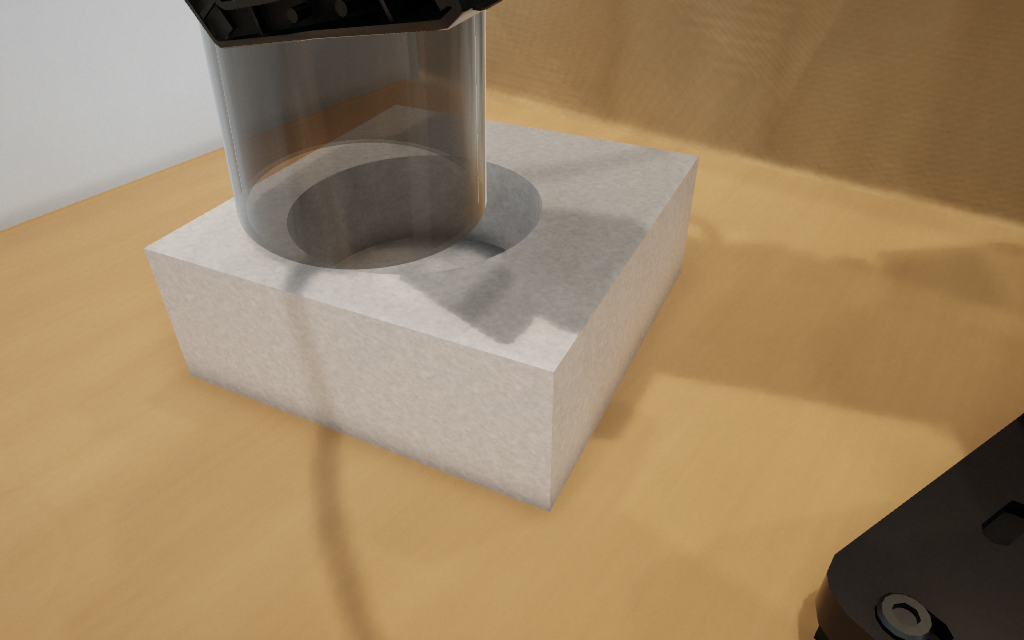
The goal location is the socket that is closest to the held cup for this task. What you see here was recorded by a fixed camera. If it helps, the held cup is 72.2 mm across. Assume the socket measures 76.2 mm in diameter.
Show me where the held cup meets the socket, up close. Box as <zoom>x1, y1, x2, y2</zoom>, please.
<zoom>150, 0, 740, 590</zoom>
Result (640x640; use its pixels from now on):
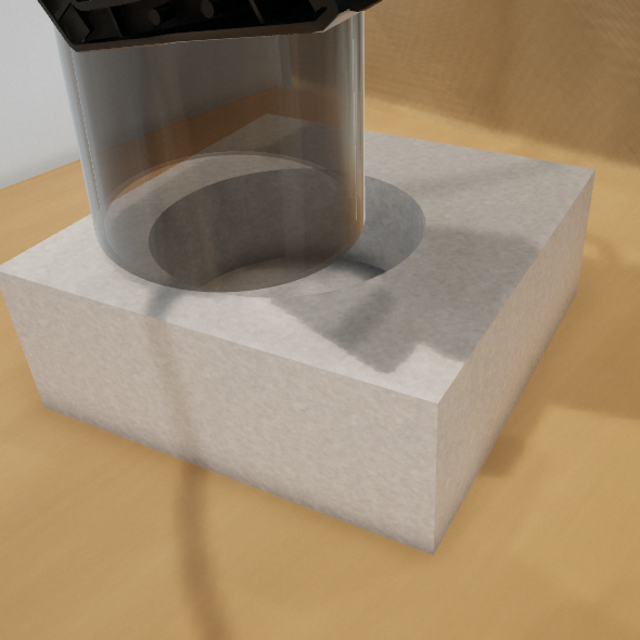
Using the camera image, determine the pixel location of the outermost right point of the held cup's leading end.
[363, 205]
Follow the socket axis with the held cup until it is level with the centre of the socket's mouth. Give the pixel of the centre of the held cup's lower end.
[235, 226]
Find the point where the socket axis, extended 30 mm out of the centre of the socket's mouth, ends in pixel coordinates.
[278, 118]
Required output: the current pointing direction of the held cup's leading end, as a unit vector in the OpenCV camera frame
[-0.05, 0.75, 0.66]
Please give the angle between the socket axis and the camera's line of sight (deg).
63°
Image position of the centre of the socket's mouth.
[289, 223]
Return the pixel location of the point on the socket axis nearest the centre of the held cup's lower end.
[287, 209]
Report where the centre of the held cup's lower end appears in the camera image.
[233, 212]
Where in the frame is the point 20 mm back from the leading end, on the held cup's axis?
[226, 145]
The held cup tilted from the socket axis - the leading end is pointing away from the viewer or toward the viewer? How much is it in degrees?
Away, 5°
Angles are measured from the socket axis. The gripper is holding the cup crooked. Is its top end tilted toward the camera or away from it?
toward
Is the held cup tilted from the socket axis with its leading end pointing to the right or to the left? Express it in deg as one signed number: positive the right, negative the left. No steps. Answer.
-3
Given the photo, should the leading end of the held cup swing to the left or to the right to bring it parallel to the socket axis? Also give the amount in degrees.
Right, 3°
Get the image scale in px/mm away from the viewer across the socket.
1.6
